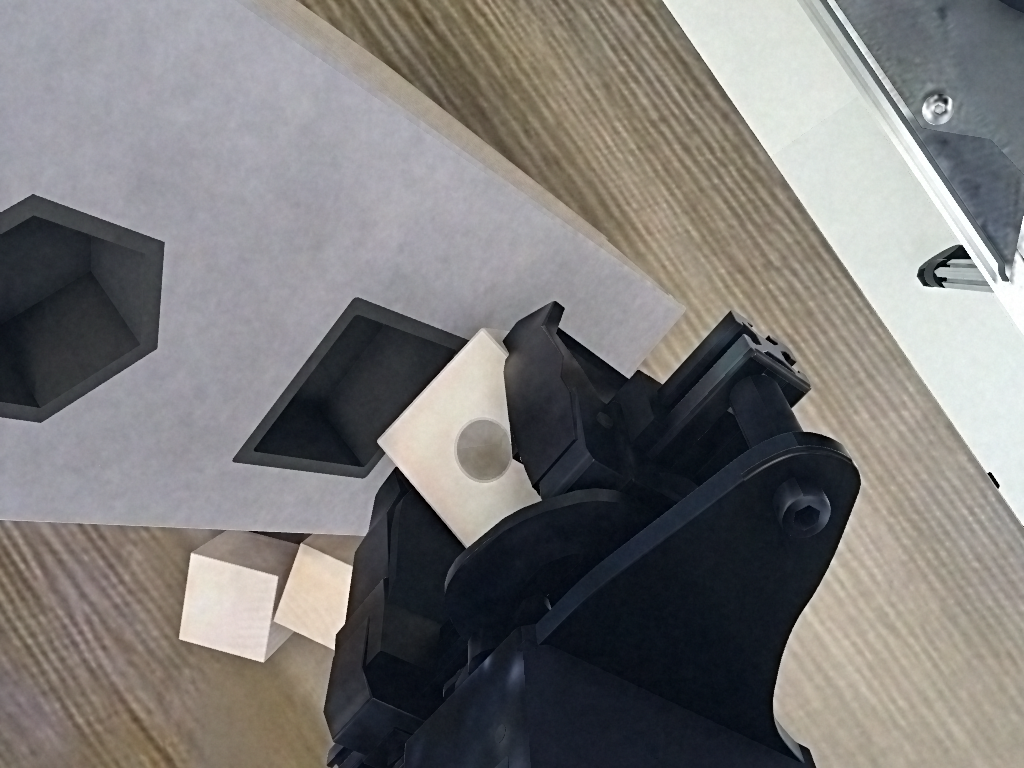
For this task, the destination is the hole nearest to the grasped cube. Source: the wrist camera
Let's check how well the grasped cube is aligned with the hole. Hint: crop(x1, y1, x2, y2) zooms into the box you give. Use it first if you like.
crop(170, 0, 760, 590)
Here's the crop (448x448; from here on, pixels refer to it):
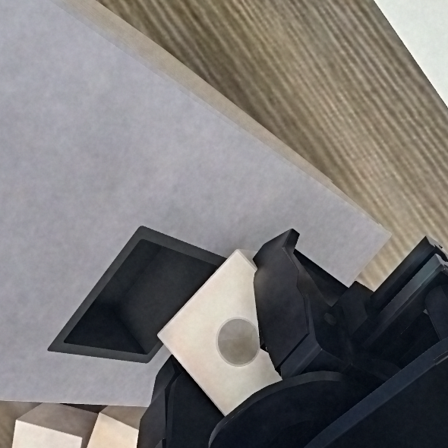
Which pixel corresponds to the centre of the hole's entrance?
(144, 302)
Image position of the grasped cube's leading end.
(223, 291)
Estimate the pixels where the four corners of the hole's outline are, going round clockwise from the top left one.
(141, 238), (218, 266), (147, 354), (62, 342)
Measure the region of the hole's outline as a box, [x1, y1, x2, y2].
[62, 238, 218, 354]
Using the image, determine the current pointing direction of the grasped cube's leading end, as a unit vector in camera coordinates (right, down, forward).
[-0.64, -0.71, 0.29]
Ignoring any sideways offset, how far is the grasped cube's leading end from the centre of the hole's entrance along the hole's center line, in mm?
12 mm
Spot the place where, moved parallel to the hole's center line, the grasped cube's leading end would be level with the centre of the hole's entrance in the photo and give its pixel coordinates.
(195, 261)
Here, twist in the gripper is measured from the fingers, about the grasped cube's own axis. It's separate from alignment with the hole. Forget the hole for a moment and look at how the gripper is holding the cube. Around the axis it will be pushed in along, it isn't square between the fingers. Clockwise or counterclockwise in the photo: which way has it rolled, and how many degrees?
clockwise, 8 degrees
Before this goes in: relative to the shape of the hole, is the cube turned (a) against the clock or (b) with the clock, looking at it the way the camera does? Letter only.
a
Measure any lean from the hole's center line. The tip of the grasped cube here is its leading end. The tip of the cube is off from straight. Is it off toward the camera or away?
toward
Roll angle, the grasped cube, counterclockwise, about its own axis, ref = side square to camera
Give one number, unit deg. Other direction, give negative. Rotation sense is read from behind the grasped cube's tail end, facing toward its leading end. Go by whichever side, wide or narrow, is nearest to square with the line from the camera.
+20
